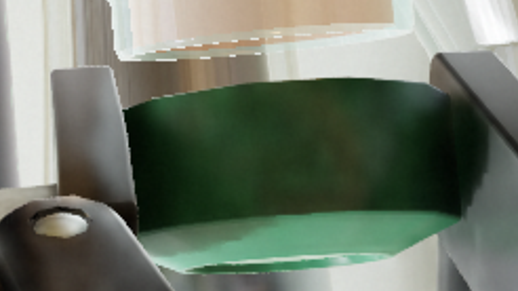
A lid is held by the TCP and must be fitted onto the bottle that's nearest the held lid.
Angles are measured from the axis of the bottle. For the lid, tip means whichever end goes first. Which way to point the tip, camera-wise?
Toward the camera.
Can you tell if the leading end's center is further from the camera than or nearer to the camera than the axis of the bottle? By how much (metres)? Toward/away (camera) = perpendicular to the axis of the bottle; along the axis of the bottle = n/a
Unclear from this view: probably between 0.005 m nearer and 0.014 m further. I'd look again from closer, or from another side.
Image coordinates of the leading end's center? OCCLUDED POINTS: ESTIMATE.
(270,114)
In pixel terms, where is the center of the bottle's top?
(262,47)
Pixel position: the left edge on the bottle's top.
(115,60)
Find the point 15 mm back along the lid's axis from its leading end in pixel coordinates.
(282,242)
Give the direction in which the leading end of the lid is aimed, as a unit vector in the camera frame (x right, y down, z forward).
[-0.06, -0.97, 0.23]
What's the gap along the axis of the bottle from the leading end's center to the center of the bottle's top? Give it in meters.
0.008 m
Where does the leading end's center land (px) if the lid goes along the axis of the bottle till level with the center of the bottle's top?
(264,47)
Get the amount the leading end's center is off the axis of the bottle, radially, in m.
0.000 m
